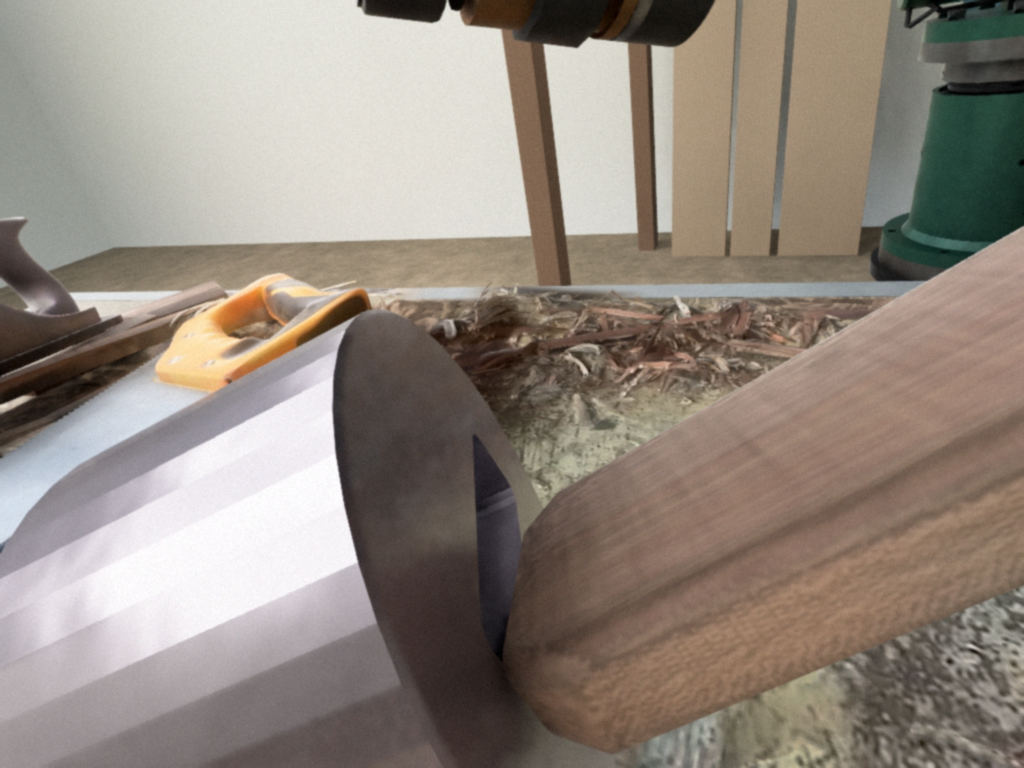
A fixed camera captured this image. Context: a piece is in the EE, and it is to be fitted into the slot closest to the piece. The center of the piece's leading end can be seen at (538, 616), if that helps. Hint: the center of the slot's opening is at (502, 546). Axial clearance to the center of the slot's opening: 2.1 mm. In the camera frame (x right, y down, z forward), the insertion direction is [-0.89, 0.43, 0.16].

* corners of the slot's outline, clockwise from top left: (472, 428), (514, 490), (544, 710), (481, 639)
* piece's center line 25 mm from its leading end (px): (670, 548)
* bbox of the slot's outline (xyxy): [472, 428, 544, 710]
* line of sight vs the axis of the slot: 73.2°
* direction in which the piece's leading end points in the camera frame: [-0.81, 0.53, 0.25]
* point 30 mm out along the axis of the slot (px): (659, 478)
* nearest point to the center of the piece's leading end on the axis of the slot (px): (512, 541)
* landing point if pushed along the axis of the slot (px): (527, 621)
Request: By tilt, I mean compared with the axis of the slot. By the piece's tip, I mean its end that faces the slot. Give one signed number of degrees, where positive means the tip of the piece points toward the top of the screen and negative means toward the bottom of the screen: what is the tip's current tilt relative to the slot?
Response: -5.1
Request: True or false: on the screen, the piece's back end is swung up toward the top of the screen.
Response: True
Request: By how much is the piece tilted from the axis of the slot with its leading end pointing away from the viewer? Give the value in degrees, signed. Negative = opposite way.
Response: +7.3
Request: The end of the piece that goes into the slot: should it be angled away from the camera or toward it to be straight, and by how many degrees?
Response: Toward the camera, 7.3°
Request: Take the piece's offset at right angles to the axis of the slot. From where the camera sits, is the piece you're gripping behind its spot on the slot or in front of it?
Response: In front
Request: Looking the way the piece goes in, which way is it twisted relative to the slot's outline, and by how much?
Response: Clockwise, 17.4°
